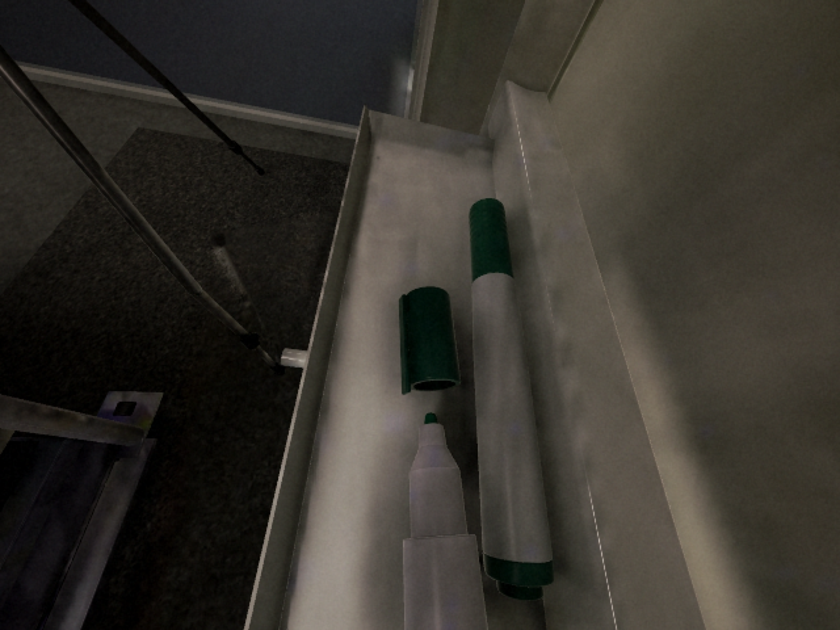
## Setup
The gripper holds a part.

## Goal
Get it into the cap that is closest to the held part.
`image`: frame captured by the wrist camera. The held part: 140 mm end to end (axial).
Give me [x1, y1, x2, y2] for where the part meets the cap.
[370, 330, 550, 510]
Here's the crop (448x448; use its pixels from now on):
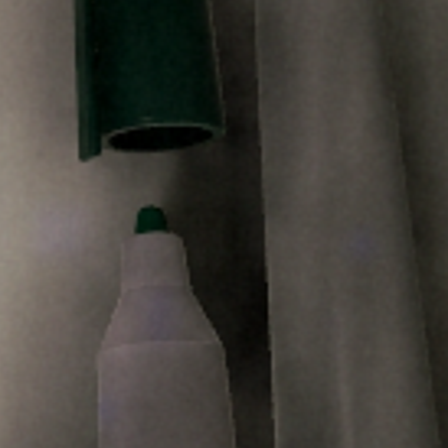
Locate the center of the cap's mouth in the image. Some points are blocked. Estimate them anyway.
(160, 138)
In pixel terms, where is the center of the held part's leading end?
(149, 207)
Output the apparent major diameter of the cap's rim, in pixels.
105 px
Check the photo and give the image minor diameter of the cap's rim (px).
24 px
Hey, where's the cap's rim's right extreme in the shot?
(213, 134)
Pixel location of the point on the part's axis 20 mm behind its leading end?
(163, 395)
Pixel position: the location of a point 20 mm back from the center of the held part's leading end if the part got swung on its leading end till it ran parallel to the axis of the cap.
(163, 396)
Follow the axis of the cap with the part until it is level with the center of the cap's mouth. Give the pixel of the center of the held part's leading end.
(144, 132)
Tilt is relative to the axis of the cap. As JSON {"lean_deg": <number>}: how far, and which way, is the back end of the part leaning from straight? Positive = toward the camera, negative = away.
{"lean_deg": 11}
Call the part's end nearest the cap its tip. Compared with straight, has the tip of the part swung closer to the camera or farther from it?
farther
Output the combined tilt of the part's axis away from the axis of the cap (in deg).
11°
